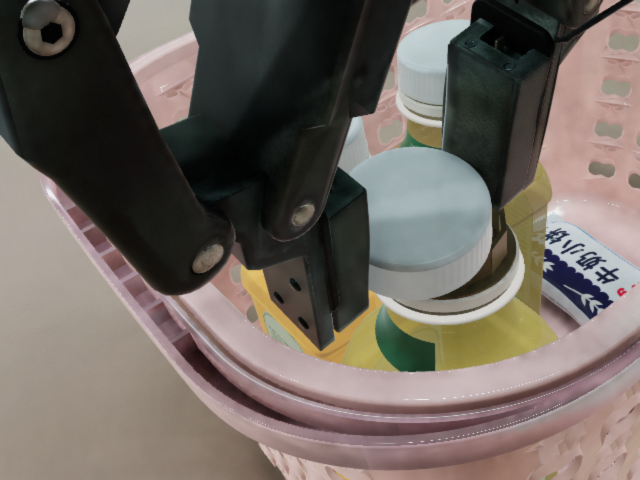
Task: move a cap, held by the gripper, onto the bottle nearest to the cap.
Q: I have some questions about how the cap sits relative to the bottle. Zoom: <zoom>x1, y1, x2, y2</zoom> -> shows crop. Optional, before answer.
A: <zoom>270, 110, 600, 440</zoom>
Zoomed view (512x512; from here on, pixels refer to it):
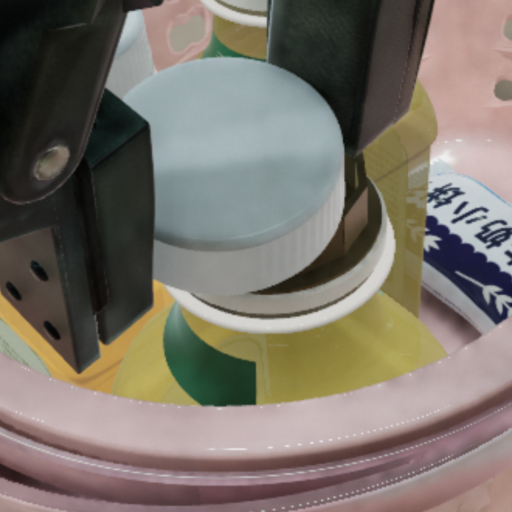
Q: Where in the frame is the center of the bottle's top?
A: x=266, y=174
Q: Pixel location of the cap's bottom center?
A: x=221, y=193
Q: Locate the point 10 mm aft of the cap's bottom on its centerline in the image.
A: x=218, y=155
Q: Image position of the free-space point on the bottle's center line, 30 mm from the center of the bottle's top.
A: x=255, y=25
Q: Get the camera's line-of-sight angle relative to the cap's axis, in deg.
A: 36.6°
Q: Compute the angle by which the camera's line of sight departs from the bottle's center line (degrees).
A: 49.3°
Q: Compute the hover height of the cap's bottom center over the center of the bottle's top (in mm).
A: 4.2 mm
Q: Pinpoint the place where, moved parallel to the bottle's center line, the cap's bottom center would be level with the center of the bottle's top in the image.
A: x=223, y=212
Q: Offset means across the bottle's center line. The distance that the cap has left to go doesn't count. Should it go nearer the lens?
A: No
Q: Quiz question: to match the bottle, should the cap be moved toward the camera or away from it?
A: Away from it
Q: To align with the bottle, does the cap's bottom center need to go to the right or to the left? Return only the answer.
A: Right
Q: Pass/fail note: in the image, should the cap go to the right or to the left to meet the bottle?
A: To the right
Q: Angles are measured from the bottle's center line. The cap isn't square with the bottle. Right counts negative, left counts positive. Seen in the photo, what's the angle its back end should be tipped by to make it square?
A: 1.7°
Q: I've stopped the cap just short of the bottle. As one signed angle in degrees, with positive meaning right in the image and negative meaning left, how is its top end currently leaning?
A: 1.7°
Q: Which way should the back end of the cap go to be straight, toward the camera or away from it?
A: Away from the camera, by 11.9°.
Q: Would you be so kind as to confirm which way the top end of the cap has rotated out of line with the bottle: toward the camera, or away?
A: Toward
